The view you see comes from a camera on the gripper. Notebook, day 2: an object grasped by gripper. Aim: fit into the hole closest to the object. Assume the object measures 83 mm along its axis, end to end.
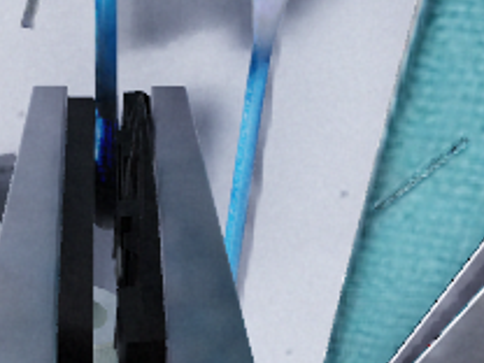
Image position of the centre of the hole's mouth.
(81, 313)
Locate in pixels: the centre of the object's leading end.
(107, 227)
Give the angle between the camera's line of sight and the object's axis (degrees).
59
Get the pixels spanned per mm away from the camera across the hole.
5.2
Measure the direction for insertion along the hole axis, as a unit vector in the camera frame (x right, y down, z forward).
[-0.07, 0.86, 0.51]
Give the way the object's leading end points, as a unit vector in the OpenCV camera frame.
[0.04, 0.88, 0.47]
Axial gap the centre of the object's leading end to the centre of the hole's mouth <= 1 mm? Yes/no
No
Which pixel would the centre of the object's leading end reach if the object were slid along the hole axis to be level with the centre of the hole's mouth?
(97, 307)
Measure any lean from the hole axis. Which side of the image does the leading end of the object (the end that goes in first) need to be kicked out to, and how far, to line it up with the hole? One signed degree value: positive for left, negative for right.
6°
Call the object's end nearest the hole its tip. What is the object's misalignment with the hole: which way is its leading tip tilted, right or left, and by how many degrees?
Right, 6 degrees
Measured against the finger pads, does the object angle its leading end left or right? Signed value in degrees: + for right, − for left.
1
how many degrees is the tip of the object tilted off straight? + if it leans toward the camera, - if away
+2°
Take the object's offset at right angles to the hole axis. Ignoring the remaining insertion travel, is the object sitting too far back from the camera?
Yes.
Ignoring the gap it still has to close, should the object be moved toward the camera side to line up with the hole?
Yes
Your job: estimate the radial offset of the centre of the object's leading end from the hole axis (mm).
2.5
